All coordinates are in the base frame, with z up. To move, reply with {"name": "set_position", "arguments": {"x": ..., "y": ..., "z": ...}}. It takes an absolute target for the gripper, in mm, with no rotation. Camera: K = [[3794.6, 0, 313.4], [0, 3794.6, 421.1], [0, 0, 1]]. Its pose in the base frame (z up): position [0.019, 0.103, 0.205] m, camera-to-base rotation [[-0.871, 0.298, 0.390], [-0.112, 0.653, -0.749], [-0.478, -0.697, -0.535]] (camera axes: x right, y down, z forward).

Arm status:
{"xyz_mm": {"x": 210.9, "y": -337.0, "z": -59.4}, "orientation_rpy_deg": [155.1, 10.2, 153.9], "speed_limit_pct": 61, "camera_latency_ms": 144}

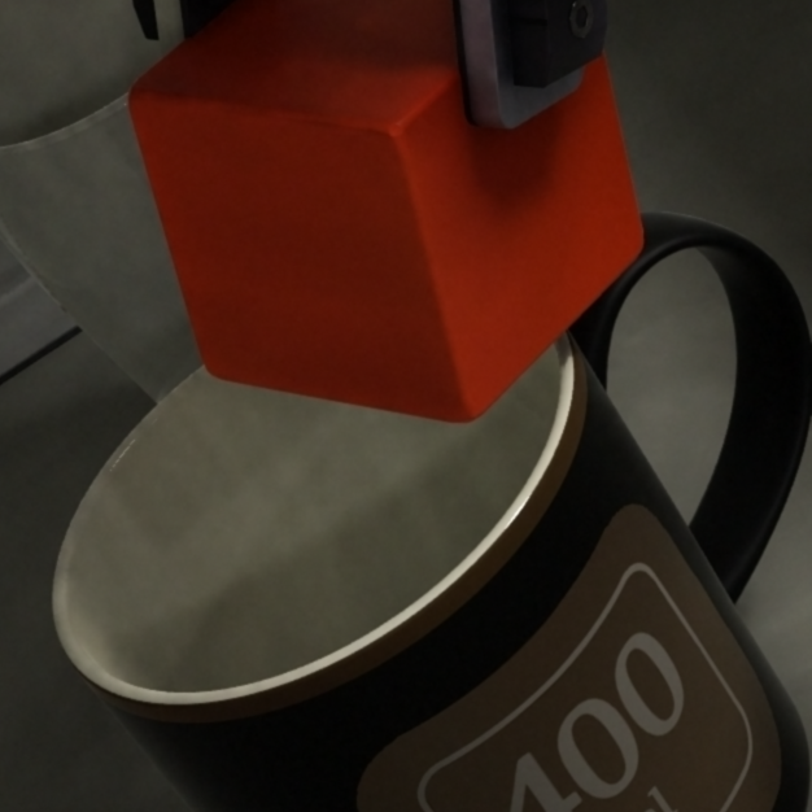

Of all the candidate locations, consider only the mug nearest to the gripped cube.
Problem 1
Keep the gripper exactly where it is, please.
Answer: {"name": "set_position", "arguments": {"x": 210.9, "y": -337.0, "z": -59.4}}

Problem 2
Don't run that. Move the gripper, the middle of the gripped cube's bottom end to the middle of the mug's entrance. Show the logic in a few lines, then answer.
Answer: Now at {"x": 210.9, "y": -337.0, "z": -59.4}
Move by {"x": 26.3, "y": 11.9, "z": -12.7}
x: 210.9 + 26.3 = 237.2
y: -337.0 + 11.9 = -325.1
z: -59.4 - 12.7 = -72.1
Final answer: {"name": "set_position", "arguments": {"x": 237.2, "y": -325.1, "z": -72.1}}
